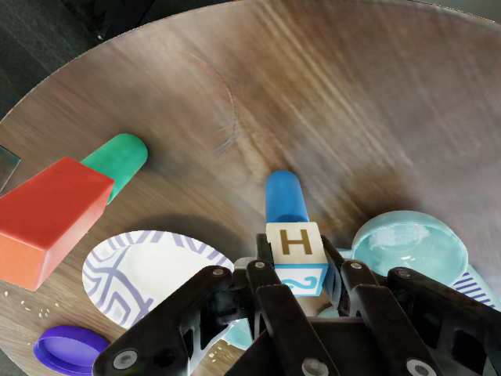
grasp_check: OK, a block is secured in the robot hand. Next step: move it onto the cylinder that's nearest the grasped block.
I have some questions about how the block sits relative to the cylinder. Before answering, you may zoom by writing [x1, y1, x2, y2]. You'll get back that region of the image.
[230, 220, 330, 320]
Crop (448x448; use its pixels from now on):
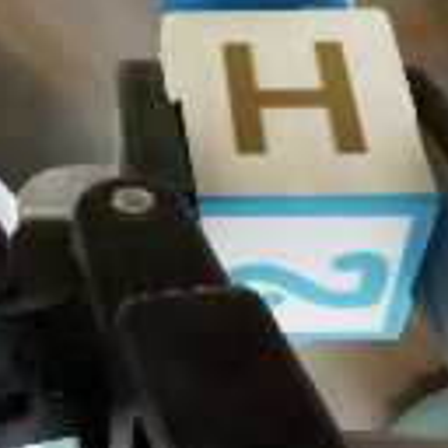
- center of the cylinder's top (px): [260, 52]
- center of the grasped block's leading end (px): [263, 80]
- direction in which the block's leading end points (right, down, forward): [-0.02, -0.62, 0.79]
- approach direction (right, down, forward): [0.03, -0.51, 0.86]
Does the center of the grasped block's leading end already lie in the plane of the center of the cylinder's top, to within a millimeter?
no
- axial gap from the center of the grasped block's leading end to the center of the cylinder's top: 0.62 cm
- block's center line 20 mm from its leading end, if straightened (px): [278, 186]
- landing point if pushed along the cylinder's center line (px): [259, 51]
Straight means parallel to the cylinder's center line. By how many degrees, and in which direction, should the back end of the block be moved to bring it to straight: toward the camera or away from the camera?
8.0°, toward the camera
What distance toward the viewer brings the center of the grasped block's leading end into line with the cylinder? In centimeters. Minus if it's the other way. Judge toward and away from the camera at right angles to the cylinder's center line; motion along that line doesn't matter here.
-0.01
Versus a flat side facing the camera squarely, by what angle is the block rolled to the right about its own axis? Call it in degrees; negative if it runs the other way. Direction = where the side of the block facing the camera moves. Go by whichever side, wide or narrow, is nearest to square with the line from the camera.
11.1
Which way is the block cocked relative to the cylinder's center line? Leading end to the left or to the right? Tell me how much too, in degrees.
left, 1.4 degrees
